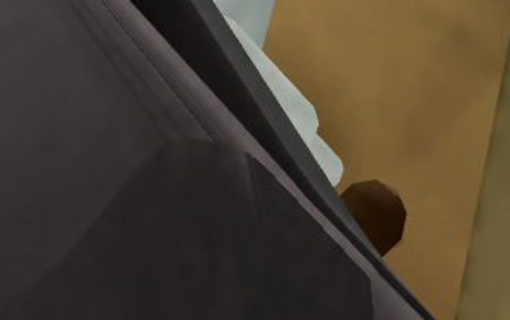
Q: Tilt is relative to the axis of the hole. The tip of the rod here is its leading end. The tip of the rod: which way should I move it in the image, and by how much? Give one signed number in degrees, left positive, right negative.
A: 6.3°
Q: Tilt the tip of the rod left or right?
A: Left
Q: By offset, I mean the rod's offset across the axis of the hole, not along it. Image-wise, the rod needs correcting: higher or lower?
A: Lower
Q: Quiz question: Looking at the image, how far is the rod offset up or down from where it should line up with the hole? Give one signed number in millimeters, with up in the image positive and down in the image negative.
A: +2 mm
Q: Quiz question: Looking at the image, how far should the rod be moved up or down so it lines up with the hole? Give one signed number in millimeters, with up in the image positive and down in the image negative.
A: -2 mm
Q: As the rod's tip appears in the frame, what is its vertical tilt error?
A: Tip tilted down
